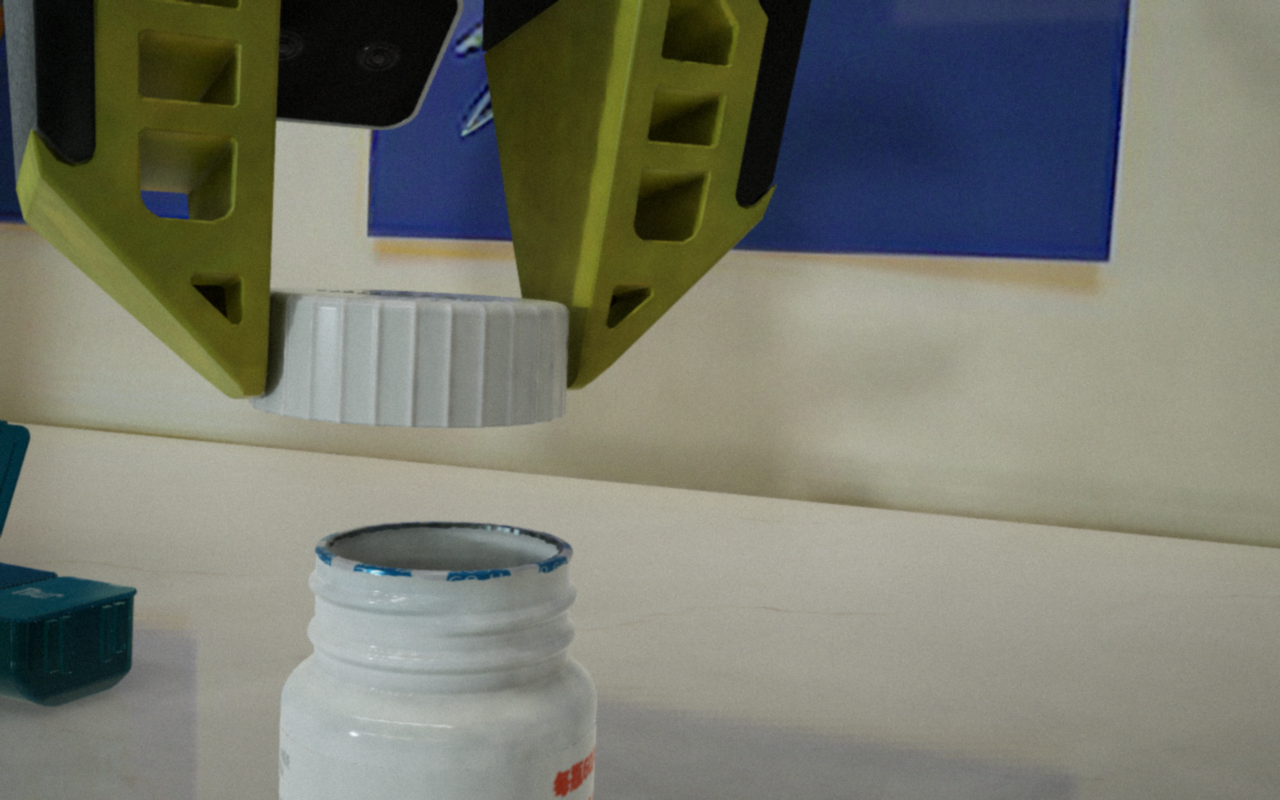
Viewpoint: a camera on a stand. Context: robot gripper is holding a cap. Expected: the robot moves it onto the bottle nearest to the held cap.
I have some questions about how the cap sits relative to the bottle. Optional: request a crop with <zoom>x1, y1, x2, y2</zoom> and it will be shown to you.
<zoom>110, 180, 630, 700</zoom>
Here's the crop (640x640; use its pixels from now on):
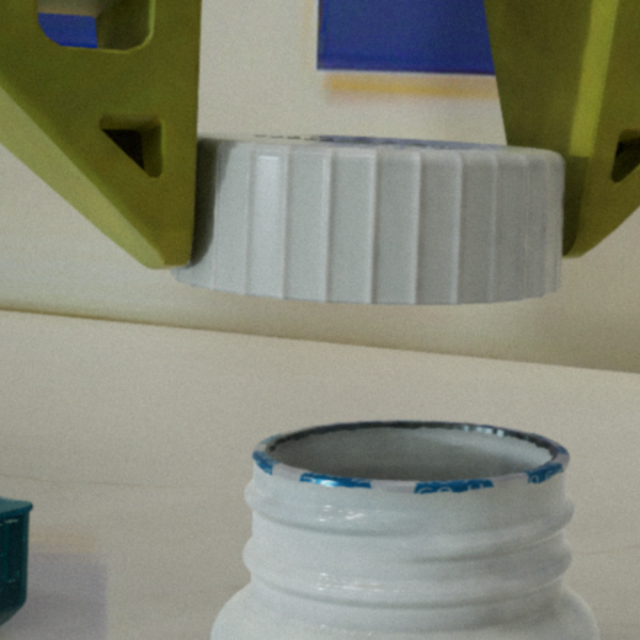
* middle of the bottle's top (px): [413, 448]
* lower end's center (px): [369, 281]
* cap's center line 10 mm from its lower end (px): [372, 190]
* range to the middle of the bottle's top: 19.1 cm
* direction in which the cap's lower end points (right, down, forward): [-0.05, 0.99, 0.10]
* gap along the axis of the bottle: 19.1 mm
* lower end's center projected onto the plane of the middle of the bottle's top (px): [365, 451]
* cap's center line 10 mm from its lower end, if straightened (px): [371, 190]
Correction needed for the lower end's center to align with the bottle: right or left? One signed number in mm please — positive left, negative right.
-5.3
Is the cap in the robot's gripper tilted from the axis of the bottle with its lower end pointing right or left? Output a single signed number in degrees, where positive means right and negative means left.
-1
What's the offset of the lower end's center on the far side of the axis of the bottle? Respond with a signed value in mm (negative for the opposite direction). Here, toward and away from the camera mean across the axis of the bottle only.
-2.1
